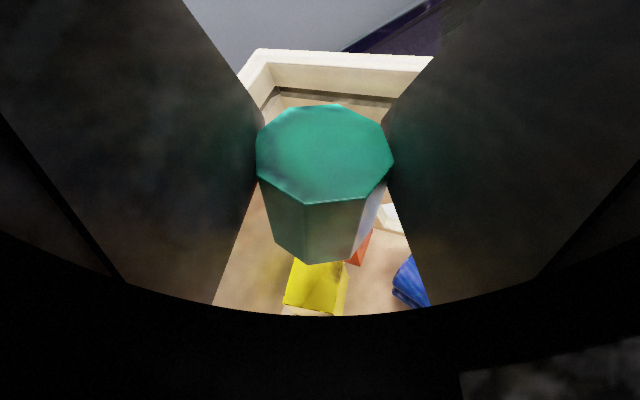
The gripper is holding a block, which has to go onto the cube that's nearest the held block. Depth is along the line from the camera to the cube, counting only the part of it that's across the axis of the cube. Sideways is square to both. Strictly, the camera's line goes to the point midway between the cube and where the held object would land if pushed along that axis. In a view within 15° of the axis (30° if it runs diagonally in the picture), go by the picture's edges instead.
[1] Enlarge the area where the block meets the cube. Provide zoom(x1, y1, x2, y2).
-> zoom(250, 100, 510, 360)
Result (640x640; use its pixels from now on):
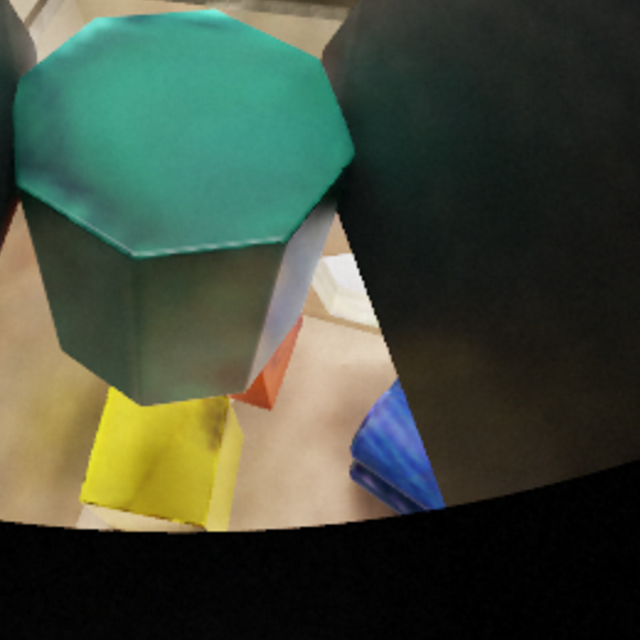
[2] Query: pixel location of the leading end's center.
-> (174, 292)
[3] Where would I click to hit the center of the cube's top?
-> (154, 447)
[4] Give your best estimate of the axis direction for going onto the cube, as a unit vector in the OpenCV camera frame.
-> [0.20, 0.53, 0.82]
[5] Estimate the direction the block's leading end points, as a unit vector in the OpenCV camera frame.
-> [-0.02, 0.56, 0.83]
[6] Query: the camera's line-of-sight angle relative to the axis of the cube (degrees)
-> 21°
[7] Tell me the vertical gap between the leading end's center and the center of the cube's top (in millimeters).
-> 59.3 mm
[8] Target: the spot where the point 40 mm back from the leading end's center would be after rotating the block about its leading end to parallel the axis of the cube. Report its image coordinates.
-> (104, 124)
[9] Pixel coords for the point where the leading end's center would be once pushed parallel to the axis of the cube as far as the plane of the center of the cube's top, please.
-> (225, 416)
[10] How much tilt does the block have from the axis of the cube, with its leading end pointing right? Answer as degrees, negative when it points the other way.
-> -11
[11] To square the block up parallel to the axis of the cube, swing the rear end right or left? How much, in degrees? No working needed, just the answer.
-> left, 11°
